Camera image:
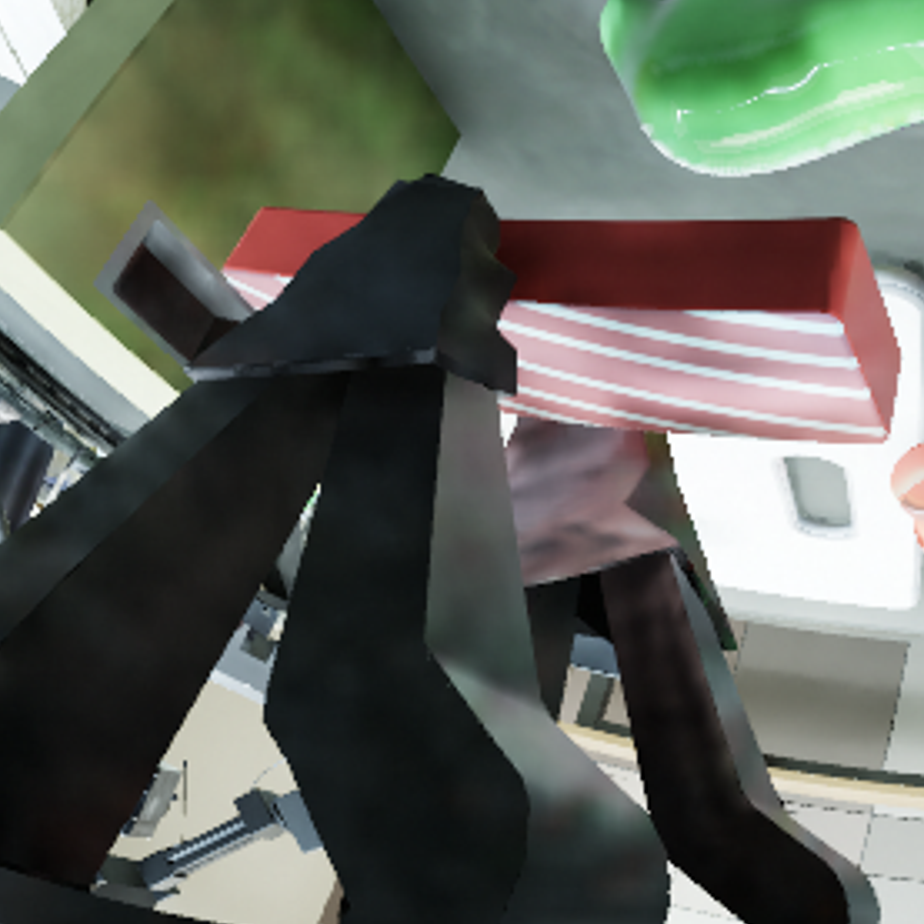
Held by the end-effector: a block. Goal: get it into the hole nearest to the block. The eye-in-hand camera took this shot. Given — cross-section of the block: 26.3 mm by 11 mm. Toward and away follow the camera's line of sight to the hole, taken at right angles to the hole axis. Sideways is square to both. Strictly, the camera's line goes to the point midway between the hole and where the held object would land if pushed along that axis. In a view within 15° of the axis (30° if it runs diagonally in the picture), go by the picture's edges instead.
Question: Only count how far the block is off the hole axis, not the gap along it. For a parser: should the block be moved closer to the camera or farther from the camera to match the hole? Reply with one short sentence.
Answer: It should be moved farther from the camera.
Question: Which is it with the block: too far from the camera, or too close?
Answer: Too close to the camera, 5.6 mm.
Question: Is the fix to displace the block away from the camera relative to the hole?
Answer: Yes
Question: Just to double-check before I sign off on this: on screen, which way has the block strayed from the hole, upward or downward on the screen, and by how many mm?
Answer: Upward, 4.7 mm
